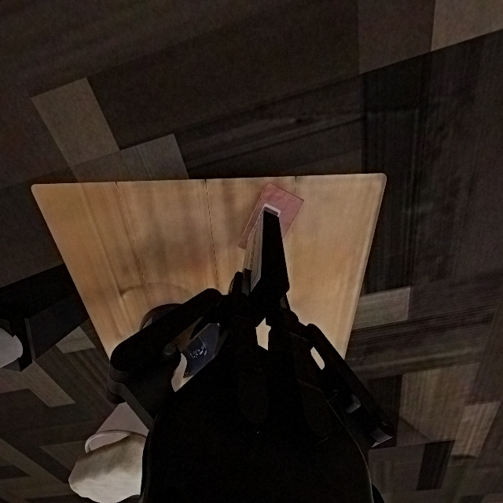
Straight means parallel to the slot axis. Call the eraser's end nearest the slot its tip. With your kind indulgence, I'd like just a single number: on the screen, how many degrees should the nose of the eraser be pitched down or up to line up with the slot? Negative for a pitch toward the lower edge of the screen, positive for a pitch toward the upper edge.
-13°
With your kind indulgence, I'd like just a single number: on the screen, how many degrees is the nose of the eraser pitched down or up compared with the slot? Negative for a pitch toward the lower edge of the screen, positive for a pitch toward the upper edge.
+13°
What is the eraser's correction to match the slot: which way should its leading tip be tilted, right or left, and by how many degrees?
Left, 4 degrees
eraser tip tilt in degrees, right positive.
4
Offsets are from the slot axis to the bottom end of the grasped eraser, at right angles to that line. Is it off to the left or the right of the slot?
left
